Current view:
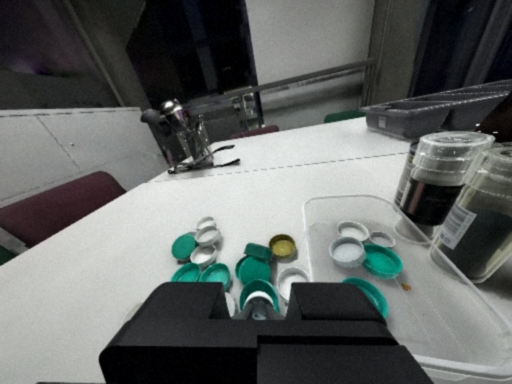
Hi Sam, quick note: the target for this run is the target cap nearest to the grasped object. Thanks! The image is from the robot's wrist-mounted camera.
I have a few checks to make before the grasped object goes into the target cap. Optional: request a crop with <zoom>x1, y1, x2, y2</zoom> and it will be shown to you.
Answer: <zoom>220, 240, 320, 340</zoom>
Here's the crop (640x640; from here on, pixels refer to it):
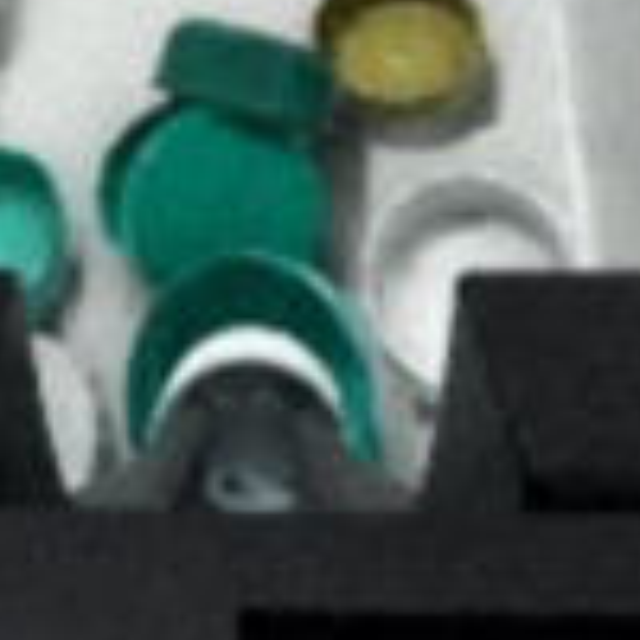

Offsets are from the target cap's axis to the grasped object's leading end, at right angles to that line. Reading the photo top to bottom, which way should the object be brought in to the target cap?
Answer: Toward the bottom

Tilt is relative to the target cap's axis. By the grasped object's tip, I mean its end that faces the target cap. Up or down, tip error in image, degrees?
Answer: Up 17°

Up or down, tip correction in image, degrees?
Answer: Down 17°
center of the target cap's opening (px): (242, 402)
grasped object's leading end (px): (252, 420)
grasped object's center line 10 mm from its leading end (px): (250, 468)
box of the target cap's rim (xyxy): [129, 259, 363, 561]

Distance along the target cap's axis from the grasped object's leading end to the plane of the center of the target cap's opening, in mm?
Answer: Unclear at this size: probably 5 to 25 mm. A closer look would settle it.
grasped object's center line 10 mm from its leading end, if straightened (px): (232, 442)
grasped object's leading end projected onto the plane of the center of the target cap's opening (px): (278, 390)
